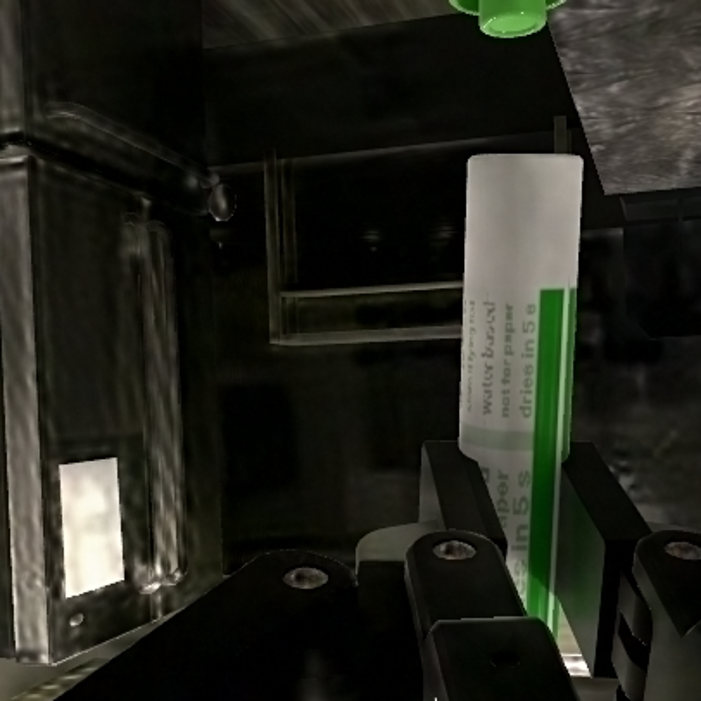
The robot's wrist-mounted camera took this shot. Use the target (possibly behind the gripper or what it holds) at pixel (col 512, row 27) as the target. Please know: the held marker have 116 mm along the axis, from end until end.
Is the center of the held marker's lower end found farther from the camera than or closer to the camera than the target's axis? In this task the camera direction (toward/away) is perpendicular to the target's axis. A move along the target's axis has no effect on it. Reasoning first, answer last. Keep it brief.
Leading end at (525, 155), target at (512, 27)
Gap along the axis ≈ 18.0 mm
Pushed straight on, it lands at (521, 33)
Its miss has a component of 7.1 px farther from the camera
Scale that way ≈ 2.39 px/mm
Offset = 7.1 / 2.39 = 3.0 mm
=> farther
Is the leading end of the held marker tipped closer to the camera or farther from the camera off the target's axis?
closer
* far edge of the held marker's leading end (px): (525, 158)
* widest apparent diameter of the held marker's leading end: 115 px
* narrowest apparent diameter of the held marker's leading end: 6 px
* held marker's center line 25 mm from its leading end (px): (518, 324)
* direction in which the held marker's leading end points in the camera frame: [0.01, -0.98, -0.22]
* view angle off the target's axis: 71 deg
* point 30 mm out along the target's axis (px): (518, 234)
